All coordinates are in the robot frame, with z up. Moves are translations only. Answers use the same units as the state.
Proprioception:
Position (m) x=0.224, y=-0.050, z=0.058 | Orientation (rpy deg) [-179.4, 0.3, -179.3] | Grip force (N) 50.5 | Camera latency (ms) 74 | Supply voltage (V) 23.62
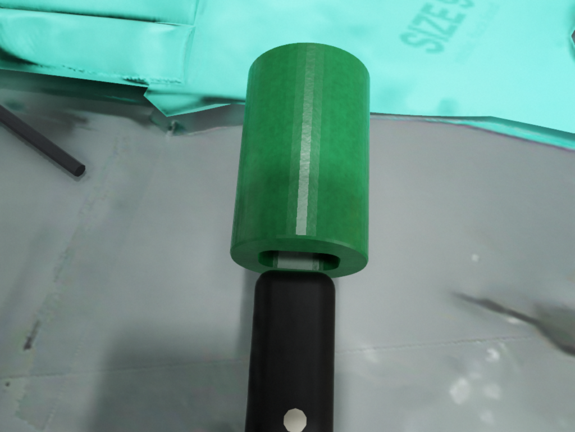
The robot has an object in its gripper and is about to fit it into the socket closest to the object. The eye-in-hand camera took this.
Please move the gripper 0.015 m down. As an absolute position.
x=0.224, y=-0.050, z=0.043
